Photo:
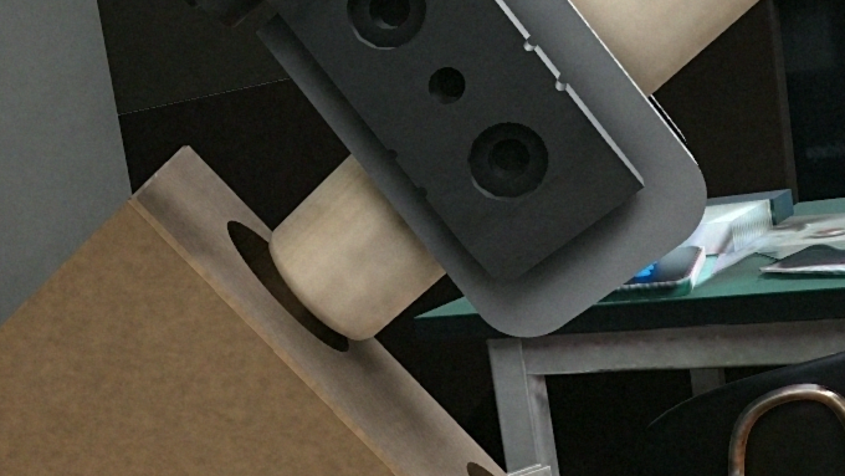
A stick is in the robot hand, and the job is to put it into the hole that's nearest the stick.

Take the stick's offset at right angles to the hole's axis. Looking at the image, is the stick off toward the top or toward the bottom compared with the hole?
It's off toward the bottom of the image.
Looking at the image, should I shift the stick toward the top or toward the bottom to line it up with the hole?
Shift it toward the top of the image.
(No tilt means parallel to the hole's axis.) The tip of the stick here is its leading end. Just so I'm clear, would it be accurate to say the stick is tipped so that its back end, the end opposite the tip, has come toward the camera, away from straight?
Yes
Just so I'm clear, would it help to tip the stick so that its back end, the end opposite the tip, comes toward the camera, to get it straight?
No
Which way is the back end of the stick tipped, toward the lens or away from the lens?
Toward the lens
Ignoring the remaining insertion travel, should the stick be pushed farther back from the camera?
Yes.
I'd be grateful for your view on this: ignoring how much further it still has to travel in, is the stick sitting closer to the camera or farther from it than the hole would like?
closer
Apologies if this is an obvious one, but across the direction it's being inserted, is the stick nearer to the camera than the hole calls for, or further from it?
nearer
